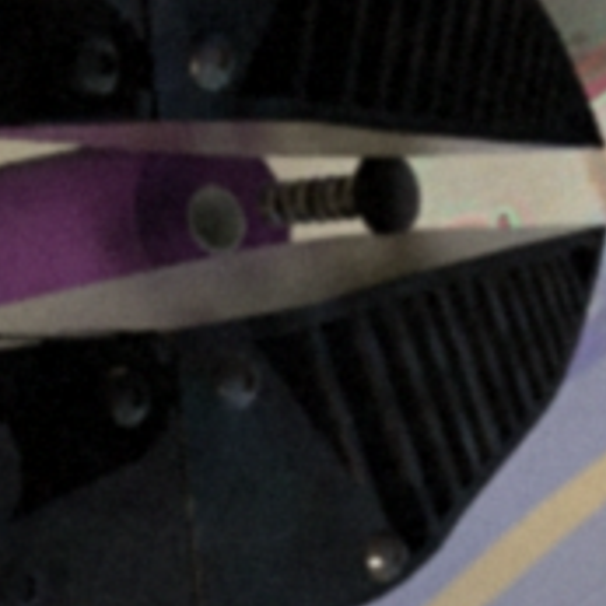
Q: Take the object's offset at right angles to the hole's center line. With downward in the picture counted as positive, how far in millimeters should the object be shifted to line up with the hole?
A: +0.6 mm
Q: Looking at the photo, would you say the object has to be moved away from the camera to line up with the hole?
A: Yes
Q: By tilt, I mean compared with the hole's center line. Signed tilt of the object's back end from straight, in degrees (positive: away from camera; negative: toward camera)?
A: +6°
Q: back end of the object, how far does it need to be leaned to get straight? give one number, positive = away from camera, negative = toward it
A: -6°
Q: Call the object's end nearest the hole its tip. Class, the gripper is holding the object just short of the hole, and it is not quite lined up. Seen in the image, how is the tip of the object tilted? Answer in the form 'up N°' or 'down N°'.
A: up 4°
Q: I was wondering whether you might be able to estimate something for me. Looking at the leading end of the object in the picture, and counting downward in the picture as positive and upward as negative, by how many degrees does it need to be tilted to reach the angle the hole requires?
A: +4°
